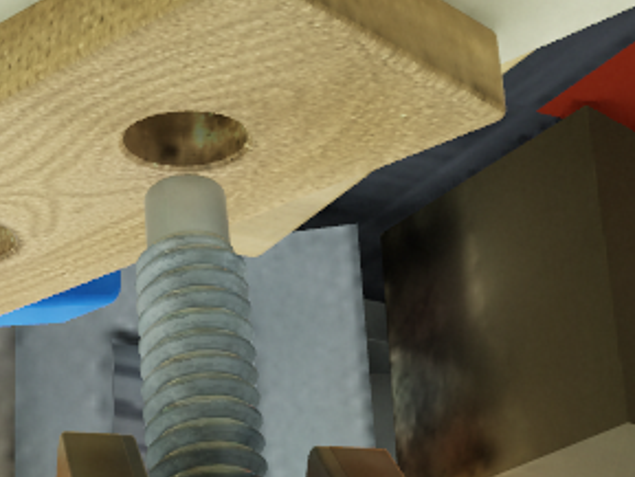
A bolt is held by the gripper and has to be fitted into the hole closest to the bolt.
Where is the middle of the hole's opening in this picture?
x=185, y=142
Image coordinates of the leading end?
x=184, y=194
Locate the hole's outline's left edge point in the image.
x=122, y=144
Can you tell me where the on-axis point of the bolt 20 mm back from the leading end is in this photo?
x=197, y=361
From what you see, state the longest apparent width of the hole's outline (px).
125
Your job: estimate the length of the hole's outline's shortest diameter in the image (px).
57
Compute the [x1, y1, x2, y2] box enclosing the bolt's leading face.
[143, 171, 225, 217]
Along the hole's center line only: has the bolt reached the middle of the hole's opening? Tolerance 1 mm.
No
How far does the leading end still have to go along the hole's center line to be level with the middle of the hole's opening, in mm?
7.1 mm
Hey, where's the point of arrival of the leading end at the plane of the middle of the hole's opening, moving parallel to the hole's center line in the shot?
x=182, y=134
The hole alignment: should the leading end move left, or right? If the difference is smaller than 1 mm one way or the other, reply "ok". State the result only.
ok
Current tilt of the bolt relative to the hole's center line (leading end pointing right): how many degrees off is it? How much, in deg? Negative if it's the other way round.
-2
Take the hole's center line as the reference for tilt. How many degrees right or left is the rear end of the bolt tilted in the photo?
2° right.
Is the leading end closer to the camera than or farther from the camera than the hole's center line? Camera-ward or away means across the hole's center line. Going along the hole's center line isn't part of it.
Closer
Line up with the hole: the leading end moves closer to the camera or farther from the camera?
Farther
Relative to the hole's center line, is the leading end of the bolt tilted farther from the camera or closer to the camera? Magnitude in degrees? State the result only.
8° farther
